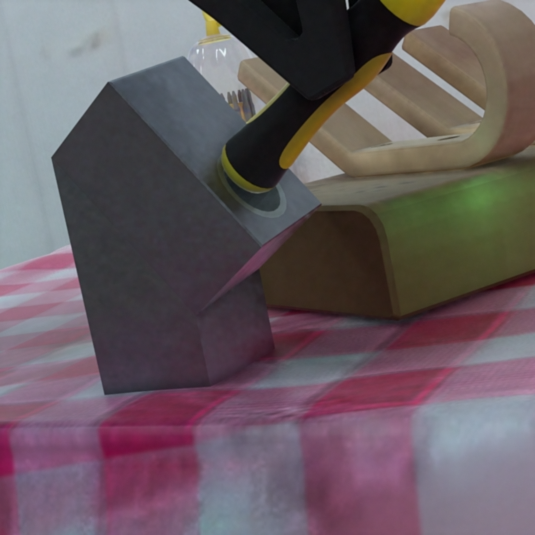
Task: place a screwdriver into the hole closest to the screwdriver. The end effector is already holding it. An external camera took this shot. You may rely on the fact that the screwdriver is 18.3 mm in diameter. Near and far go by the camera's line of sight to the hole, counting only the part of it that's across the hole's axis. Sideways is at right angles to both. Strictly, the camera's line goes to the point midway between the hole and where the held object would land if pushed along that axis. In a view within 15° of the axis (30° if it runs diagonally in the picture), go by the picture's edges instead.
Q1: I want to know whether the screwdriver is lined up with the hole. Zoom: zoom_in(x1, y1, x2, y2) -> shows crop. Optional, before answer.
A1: zoom_in(130, 0, 400, 270)
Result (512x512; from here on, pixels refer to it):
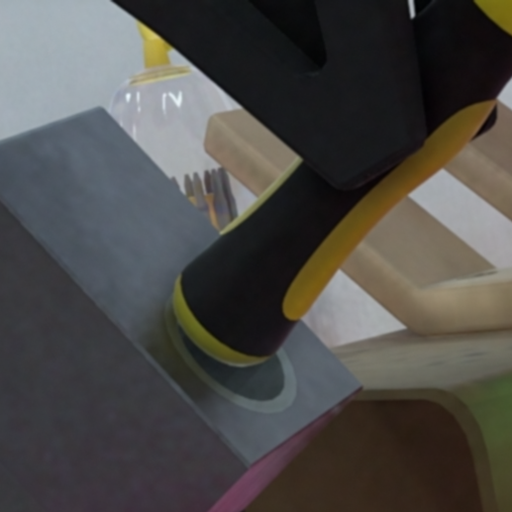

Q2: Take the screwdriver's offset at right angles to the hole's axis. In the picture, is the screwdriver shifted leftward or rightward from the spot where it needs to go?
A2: It's shifted leftward.

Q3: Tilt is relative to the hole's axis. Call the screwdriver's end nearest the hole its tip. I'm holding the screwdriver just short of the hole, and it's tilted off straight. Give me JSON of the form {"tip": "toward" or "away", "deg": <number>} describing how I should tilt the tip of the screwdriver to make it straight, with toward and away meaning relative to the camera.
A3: {"tip": "toward", "deg": 3.3}
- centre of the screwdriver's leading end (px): (212, 329)
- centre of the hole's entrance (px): (231, 349)
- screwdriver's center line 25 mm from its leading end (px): (310, 220)
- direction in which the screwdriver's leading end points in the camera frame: [-0.57, 0.57, 0.59]
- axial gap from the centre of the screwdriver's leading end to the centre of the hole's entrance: 0.4 mm
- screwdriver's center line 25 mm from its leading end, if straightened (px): (314, 217)
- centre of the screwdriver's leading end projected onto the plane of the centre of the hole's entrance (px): (211, 331)
